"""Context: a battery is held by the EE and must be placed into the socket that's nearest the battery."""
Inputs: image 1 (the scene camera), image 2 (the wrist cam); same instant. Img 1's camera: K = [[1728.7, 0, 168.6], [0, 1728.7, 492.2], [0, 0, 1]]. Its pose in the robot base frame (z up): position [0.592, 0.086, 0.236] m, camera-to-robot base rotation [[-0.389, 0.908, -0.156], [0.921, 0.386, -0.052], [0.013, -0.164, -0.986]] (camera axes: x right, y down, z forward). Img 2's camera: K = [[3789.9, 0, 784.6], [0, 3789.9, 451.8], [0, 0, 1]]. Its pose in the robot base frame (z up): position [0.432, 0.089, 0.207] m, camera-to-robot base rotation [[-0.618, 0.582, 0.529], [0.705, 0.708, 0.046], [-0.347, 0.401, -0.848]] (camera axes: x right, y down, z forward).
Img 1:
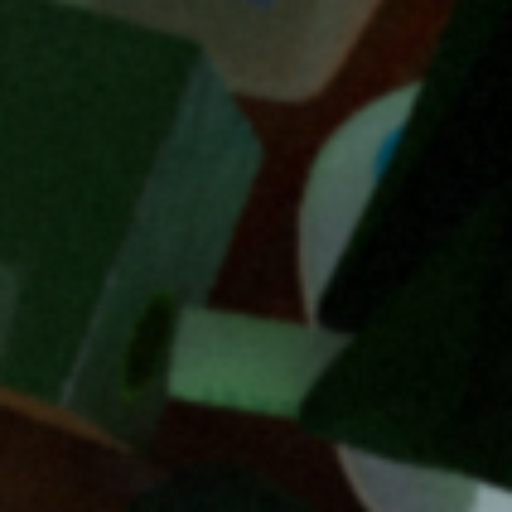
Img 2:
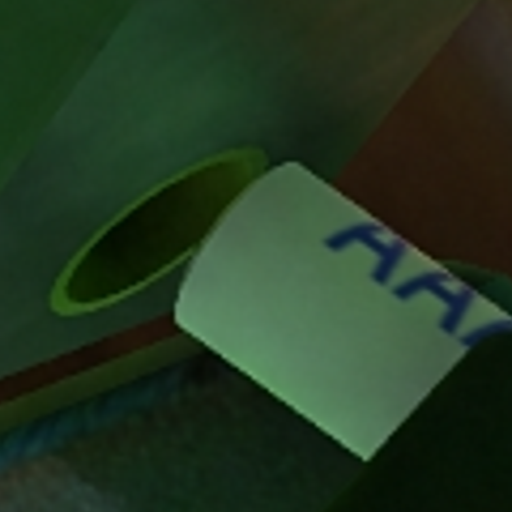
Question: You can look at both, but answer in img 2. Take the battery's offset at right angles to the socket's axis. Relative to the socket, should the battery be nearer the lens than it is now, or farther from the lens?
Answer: Nearer
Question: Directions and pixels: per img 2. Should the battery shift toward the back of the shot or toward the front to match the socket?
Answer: Toward the front
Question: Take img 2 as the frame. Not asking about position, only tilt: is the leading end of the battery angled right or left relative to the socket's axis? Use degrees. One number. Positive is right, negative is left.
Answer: -16
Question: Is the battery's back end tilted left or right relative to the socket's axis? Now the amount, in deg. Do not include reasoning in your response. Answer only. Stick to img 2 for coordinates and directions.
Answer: Right, 16°
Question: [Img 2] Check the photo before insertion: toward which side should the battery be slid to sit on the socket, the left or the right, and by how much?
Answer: The left, 3 mm
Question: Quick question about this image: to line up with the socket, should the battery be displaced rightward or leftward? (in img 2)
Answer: It should be displaced leftward.
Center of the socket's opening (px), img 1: [147, 344]
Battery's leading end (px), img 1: [173, 350]
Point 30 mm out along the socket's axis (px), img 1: [400, 433]
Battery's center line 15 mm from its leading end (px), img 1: [304, 372]
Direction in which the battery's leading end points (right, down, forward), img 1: [-0.98, -0.17, 0.06]
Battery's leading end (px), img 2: [230, 238]
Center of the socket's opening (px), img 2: [159, 231]
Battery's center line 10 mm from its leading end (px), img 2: [385, 350]
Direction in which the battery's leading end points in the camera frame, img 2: [-0.81, -0.58, 0.11]
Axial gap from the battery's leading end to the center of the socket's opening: 2 mm
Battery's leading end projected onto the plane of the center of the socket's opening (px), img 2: [207, 208]
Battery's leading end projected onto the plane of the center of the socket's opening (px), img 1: [157, 344]
